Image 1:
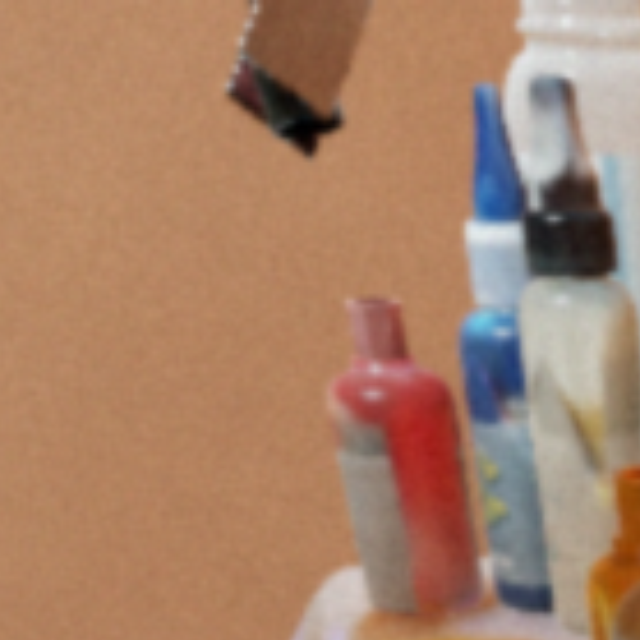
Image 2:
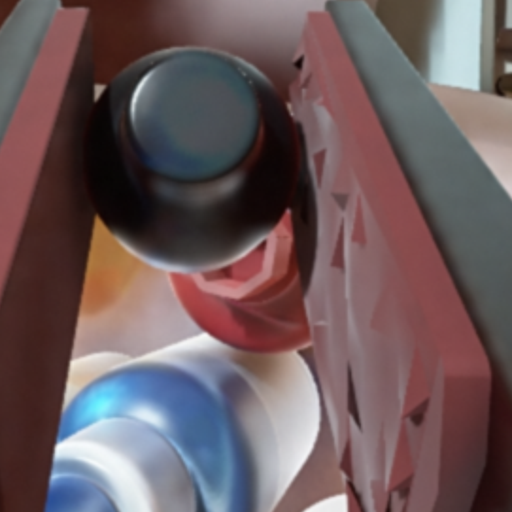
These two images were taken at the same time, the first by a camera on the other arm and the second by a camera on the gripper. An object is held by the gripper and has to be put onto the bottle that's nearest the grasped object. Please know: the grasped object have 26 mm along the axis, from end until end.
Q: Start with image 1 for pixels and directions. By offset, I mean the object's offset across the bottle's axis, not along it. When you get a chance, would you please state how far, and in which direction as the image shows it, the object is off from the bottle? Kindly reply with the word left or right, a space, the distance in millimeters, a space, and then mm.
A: left 8.0 mm
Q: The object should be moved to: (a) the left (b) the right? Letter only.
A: b
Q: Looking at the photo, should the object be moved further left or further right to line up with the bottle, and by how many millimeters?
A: Further right, 8.0 mm
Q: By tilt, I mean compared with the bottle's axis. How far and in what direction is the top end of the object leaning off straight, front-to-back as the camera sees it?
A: 17° away from the camera
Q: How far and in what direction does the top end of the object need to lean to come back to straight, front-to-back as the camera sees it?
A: 17° toward the camera
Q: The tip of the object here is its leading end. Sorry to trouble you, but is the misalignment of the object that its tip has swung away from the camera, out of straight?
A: No
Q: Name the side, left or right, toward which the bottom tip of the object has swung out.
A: right
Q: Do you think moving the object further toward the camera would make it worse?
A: No
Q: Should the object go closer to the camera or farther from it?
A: Closer
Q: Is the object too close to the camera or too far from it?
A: Too far
